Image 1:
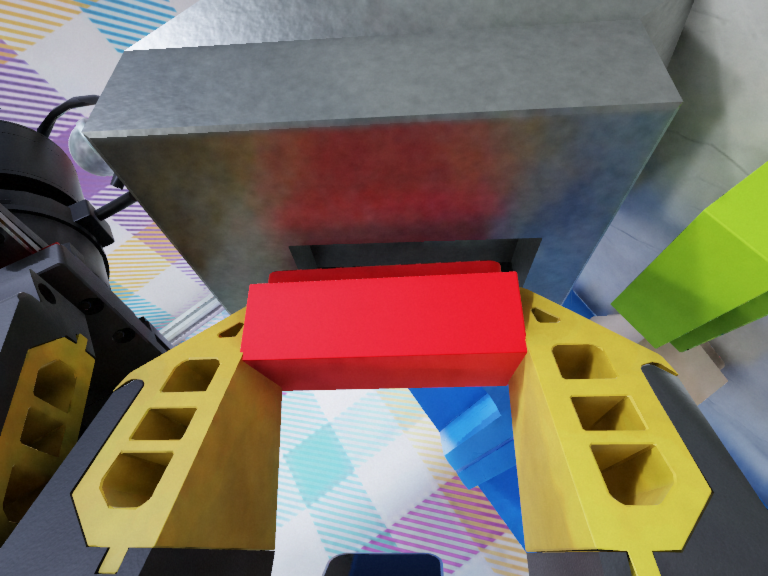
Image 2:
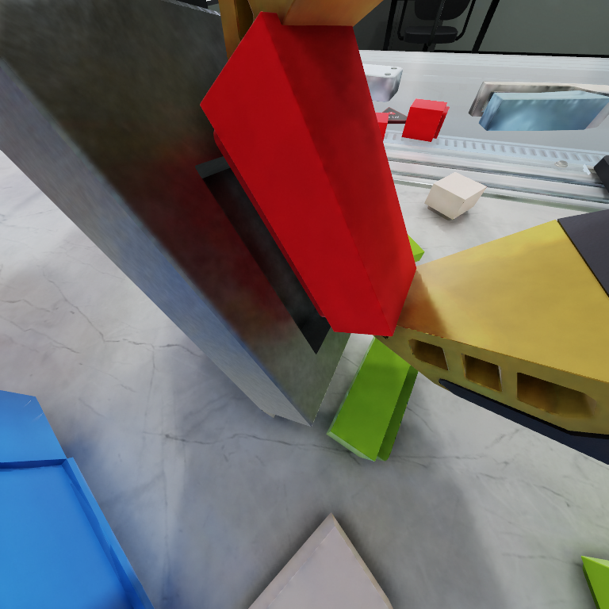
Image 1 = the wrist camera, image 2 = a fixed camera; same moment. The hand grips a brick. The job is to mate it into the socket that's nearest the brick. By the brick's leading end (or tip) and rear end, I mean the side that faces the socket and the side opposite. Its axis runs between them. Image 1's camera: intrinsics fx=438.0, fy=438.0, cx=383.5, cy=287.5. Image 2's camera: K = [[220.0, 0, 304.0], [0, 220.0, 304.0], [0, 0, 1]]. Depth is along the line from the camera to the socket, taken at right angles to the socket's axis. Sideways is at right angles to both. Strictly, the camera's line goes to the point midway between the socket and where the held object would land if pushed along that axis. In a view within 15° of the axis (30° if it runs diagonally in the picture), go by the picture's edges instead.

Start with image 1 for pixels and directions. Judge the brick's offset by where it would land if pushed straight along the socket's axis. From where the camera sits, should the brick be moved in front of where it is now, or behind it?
behind
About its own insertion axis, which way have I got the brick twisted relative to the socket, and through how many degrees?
Counterclockwise, through 2 degrees.
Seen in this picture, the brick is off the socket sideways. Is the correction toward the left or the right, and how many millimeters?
Toward the right, 7.7 mm
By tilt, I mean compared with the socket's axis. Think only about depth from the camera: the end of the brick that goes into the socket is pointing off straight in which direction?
Toward the camera
